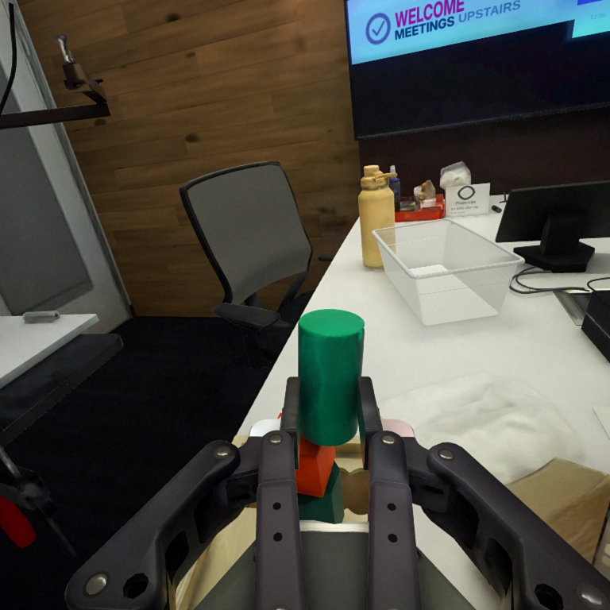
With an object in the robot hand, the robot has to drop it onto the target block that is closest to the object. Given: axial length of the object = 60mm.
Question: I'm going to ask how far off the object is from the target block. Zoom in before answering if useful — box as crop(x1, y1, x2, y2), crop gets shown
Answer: crop(240, 270, 480, 510)
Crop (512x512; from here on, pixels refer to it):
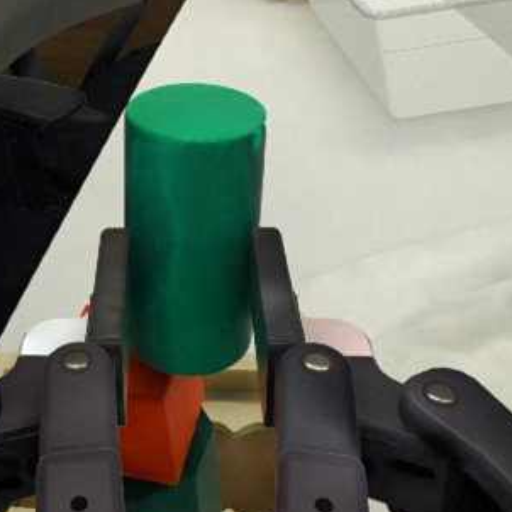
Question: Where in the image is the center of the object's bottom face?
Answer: (188, 333)
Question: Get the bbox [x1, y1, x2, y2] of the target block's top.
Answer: [42, 301, 193, 401]
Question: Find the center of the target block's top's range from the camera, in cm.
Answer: 20.9 cm
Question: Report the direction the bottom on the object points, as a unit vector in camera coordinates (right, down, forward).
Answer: [0.00, 0.92, 0.38]
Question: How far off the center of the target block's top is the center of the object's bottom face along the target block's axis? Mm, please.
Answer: 3.5 mm
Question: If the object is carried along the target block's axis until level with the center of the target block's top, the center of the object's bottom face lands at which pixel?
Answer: (189, 343)
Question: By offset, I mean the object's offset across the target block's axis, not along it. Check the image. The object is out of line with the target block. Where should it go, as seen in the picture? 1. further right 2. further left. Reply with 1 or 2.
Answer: 2
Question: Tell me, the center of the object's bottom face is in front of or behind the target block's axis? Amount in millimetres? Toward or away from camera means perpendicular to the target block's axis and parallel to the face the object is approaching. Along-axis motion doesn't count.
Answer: 3.2 mm in front
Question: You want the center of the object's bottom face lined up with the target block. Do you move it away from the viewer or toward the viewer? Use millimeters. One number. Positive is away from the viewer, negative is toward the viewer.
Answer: 3.2
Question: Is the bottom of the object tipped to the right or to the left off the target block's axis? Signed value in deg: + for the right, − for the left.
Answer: -9
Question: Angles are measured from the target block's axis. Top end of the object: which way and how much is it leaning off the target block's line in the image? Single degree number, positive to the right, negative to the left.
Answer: 9°
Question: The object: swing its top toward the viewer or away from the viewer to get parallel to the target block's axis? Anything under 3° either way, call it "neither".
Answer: neither
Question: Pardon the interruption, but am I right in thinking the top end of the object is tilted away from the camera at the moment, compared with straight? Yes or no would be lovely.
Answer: Yes
